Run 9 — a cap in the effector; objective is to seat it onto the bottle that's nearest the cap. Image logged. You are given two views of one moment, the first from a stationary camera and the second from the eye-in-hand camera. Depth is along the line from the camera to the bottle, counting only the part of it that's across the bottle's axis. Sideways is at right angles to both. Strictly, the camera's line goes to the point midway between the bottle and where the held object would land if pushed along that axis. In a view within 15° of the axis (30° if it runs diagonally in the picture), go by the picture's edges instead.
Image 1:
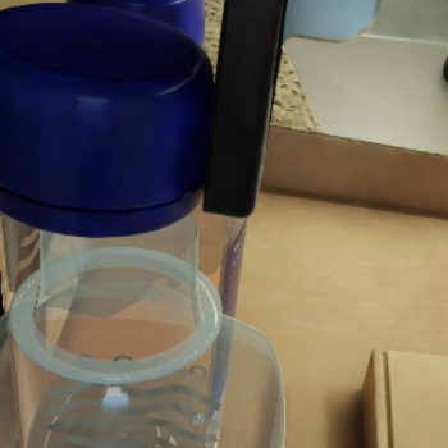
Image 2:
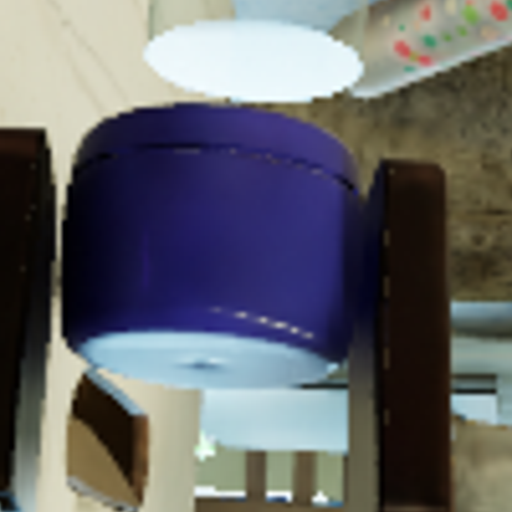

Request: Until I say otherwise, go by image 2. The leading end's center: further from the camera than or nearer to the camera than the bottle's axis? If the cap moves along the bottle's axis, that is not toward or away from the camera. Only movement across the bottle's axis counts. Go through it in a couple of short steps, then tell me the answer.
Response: Image 2: leading end at (218, 158), bottle at (253, 64)
Image 1: leading end at (96, 182), bottle at (121, 224)
Let g be the gap along the axis, d the offset away from image 2's camera, and s the offset to the right in image 2
s ≈ -2.9 mm
In image 2 it looks 10.2 mm out along the axis: 0.93 g + 0.37 d = 10.2
In image 1 it looks 6.1 mm out along the axis: 0.79 g - 0.6 d - 0.11 s = 6.1
Solving: g = 9.7 mm, d = 3.2 mm
Answer: Further
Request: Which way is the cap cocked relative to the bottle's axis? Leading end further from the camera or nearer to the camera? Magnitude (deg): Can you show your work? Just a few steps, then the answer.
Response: If it were straight, the cap would be seen about 72° from end-on
It's seen about 68° from end-on
Its rear end leans 72 - 68 = 4° nearer to the camera, so its leading end points further from the camera
Answer: Further, 4°
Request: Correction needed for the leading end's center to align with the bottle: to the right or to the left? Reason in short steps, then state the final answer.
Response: Leading end at (218, 158), bottle at (253, 64)
Gap along the axis ≈ 9.7 mm
Pushed straight on, it lands at (225, 73)
Its miss has a component of 27.0 px to the left
Scale that way ≈ 9.37 px/mm
Offset = 27.0 / 9.37 = 2.9 mm
Answer: Right
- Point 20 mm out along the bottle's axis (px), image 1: (123, 114)
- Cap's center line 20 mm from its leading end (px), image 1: (98, 54)
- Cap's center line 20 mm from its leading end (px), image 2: (204, 342)
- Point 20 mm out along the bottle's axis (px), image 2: (239, 248)
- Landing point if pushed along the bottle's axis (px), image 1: (97, 233)
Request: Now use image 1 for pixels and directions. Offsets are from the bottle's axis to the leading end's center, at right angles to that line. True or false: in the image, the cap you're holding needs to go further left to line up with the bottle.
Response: False
